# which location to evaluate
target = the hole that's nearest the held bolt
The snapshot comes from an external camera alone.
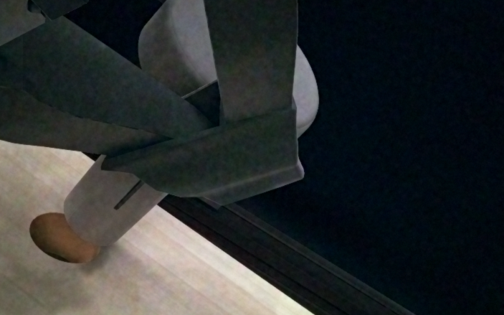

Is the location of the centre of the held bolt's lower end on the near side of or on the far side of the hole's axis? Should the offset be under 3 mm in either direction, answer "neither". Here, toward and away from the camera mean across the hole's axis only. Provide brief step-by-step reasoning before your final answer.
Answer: Leading end at (92, 218), hole at (65, 237)
Gap along the axis ≈ 6.6 mm
Pushed straight in, it lands at (82, 240)
Its miss has a component of 3.4 px to the far side
Scale that way ≈ 2.84 px/mm
Offset = 3.4 / 2.84 = 1.2 mm
Final answer: neither
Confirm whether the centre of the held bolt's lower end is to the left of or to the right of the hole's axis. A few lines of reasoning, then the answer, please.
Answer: Leading end at (92, 218), hole at (65, 237)
Gap along the axis ≈ 6.6 mm
Pushed straight in, it lands at (82, 240)
Its miss has a component of 17.3 px right
Scale that way ≈ 4.62 px/mm
Offset = 17.3 / 4.62 = 3.7 mm
Final answer: right
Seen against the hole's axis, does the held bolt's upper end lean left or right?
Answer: right
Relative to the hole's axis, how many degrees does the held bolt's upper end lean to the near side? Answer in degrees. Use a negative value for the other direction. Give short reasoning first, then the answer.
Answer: Leading end at (92, 218)
10 mm back along its center line: (116, 192)
If it were straight, that would be at (107, 182)
The difference has a component of 3.9 px to the near side
At about 2.71 px/mm, that's 3.9 / 2.71 = 1.4 mm
Its upper end leans asin(1.4 / 10) = 8° that way, so its leading end points to the far side
Final answer: 8
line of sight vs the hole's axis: 52 degrees
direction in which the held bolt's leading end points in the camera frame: [-0.56, 0.52, 0.64]
